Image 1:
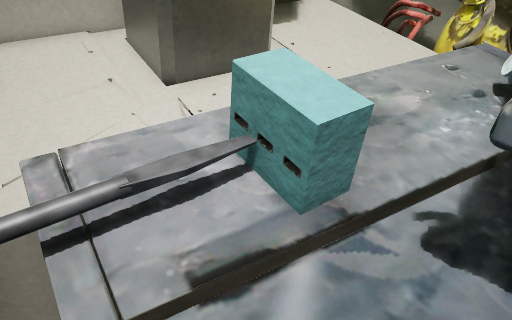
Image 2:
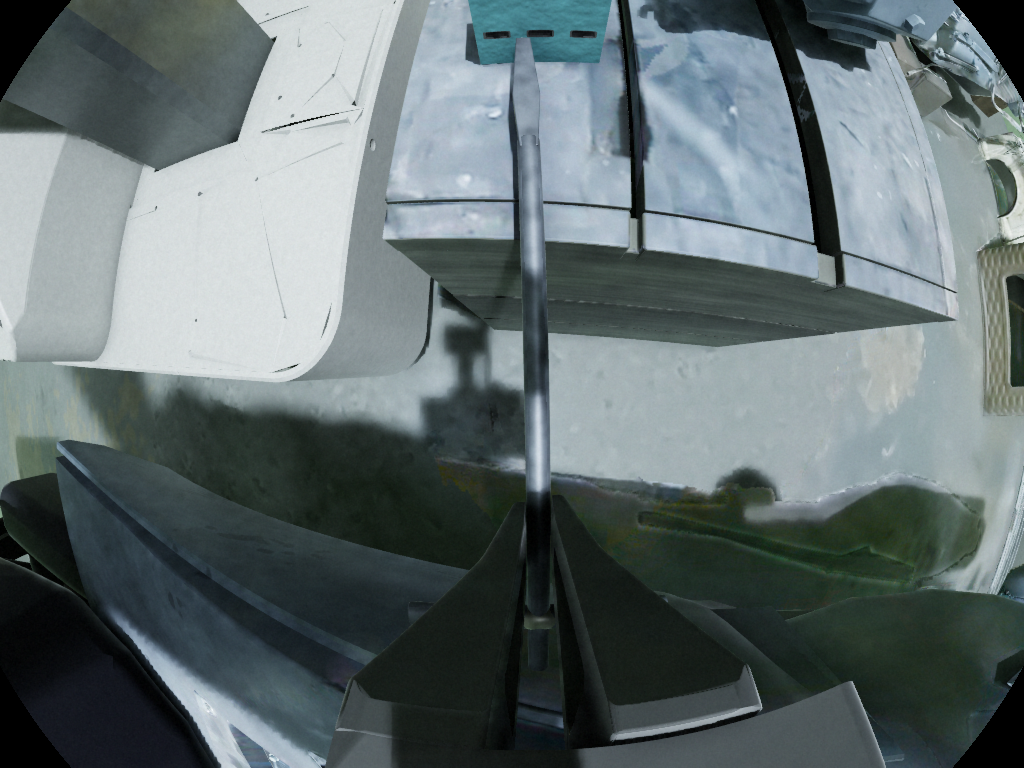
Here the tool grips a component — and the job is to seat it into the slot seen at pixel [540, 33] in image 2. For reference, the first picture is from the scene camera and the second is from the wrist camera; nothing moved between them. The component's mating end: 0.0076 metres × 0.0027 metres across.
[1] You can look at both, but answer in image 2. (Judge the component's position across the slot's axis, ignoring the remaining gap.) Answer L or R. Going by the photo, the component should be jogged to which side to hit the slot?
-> R
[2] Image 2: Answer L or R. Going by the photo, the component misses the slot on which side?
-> L
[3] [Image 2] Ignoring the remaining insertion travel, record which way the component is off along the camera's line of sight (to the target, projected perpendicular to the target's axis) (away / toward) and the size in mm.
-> Away, 2 mm
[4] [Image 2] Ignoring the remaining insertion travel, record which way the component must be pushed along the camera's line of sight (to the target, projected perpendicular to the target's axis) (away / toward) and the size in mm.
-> Toward, 2 mm
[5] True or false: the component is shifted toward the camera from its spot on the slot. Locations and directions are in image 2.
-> False
